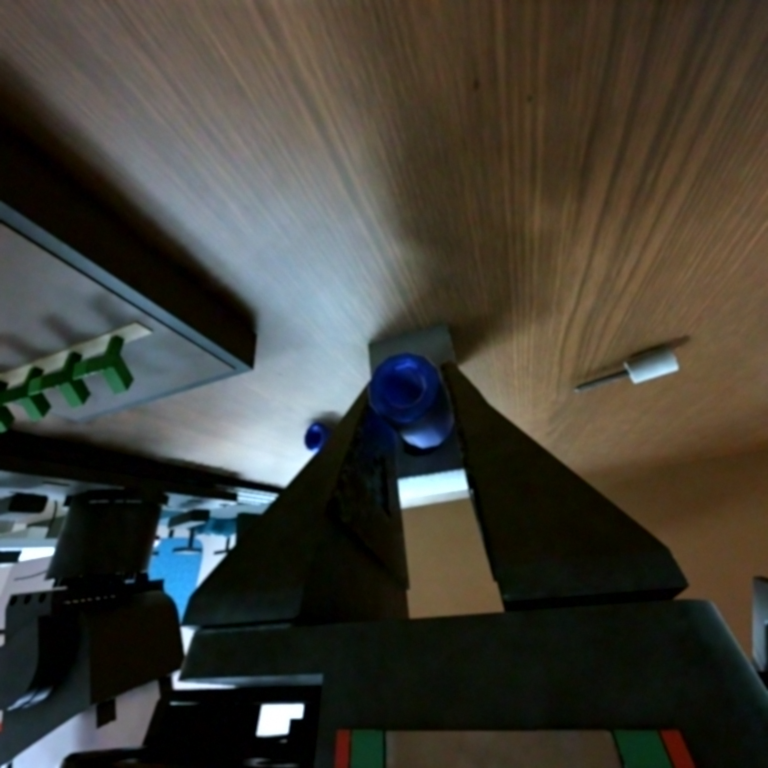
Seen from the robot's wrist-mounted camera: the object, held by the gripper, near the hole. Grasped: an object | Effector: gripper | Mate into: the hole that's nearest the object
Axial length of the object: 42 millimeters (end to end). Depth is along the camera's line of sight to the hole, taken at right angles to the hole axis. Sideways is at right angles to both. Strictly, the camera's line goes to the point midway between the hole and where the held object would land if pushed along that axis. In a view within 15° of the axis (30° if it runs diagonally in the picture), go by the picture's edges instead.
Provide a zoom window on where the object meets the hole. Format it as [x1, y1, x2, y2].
[350, 360, 490, 500]
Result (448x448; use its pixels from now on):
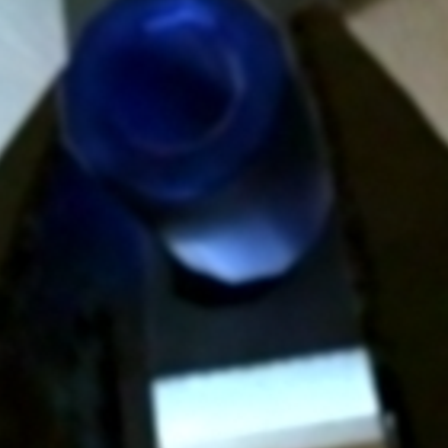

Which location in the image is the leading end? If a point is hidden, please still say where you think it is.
[243, 193]

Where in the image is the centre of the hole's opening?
[218, 220]

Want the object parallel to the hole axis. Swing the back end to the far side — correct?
yes

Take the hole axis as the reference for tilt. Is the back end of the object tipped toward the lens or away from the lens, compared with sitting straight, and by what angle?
Toward the lens, 4.6°

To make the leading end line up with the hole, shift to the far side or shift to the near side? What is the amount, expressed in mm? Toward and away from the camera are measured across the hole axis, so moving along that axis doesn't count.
0 mm

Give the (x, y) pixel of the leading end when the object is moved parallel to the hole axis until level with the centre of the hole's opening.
[247, 202]

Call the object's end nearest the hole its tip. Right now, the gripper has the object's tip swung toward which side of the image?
Right

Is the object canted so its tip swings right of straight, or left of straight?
Right

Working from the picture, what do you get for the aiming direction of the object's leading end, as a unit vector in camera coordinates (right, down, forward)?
[0.28, 0.35, 0.90]
